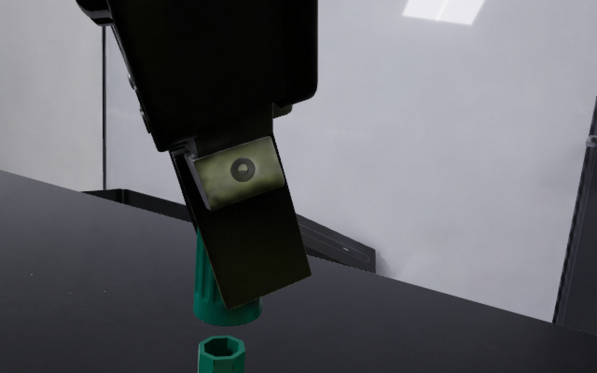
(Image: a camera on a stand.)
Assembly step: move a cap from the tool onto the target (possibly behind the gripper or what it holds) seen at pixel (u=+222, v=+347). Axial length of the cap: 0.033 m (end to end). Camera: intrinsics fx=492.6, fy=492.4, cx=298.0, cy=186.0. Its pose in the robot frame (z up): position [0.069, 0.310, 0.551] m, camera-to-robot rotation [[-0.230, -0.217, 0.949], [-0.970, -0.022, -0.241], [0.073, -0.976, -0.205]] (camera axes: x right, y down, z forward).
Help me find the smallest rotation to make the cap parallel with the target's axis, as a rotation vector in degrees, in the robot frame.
[1, 2, 0]
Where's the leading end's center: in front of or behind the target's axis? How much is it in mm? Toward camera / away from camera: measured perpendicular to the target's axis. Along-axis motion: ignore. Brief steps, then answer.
Leading end at (228, 309), target at (222, 347)
Gap along the axis ≈ 14.2 mm
Pushed straight on, it lands at (226, 360)
Its miss has a component of 13.4 px toward the viewer
Scale that way ≈ 2.04 px/mm
Offset = 13.4 / 2.04 = 6.6 mm
Final answer: in front, 6.6 mm
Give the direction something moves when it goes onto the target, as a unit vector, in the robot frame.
[0.00, 0.00, -1.00]
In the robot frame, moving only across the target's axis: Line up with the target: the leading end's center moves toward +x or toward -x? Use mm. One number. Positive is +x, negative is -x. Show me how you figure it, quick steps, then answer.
Move to the right ≈ -1.2 mm, along [-0.11, -0.99, 0.00]
Move away from the viewer ≈ 6.5 mm, along [0.99, -0.11, 0.00]
x: -1.2 × -0.11 + 6.5 × 0.99 = 6.6 mm
Final answer: 6.6
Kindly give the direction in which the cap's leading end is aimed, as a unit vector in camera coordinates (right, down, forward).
[-0.06, 0.97, 0.24]
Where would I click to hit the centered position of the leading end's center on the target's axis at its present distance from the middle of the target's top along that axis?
(224, 298)
